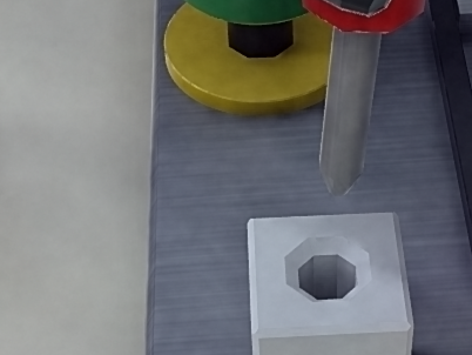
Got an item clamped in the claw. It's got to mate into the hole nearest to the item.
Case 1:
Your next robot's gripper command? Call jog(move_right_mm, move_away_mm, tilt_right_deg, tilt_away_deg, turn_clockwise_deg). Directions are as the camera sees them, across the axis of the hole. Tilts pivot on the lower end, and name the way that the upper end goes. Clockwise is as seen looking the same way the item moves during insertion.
jog(-1.3, -0.8, -4, -2, 0)
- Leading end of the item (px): (337, 191)
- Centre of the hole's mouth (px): (328, 268)
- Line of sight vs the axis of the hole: 41 degrees
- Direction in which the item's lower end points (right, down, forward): [-0.08, 0.69, 0.72]
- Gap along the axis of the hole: 0.016 m
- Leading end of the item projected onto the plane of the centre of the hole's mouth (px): (336, 264)
